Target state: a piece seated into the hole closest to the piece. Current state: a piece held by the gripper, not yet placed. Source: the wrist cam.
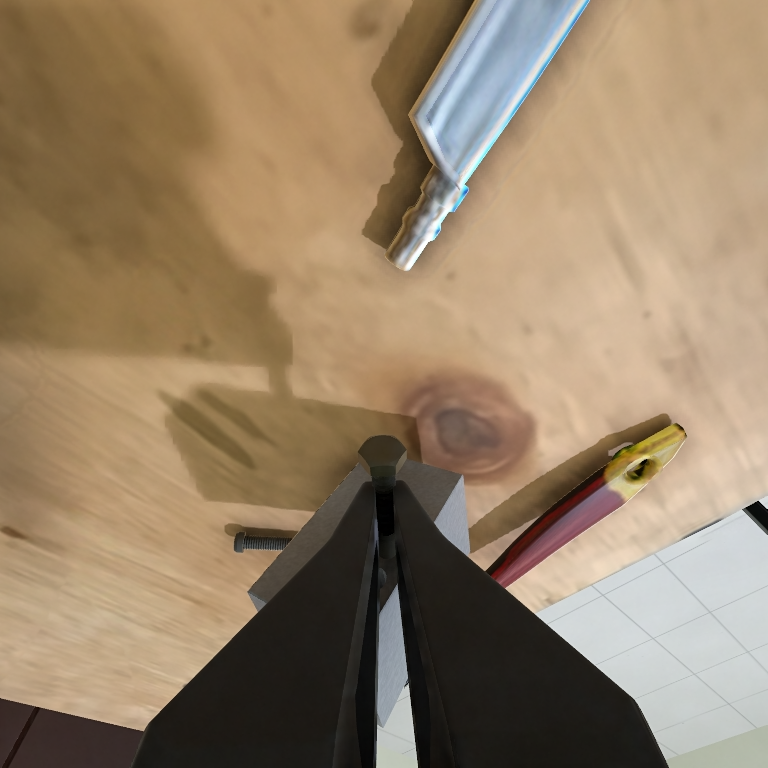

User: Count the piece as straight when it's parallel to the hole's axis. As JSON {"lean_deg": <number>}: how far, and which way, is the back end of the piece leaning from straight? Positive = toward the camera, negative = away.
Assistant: {"lean_deg": 7}
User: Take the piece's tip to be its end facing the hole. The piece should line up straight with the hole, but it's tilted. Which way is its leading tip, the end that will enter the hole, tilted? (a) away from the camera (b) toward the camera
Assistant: a
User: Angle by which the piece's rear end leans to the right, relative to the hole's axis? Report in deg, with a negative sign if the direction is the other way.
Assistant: 6
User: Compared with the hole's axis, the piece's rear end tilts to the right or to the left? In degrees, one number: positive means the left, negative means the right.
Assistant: -6
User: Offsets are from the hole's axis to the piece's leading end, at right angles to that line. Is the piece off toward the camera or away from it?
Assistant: away
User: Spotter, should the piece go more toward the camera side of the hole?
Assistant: Yes
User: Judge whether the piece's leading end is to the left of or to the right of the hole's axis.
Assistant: Right
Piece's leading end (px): (387, 550)
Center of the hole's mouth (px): (372, 579)
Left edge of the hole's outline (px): (358, 583)
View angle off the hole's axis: 36°
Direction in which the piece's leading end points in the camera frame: [0.03, 0.80, 0.60]
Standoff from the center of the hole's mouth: 3 mm
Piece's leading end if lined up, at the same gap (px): (370, 573)
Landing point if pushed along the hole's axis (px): (388, 556)
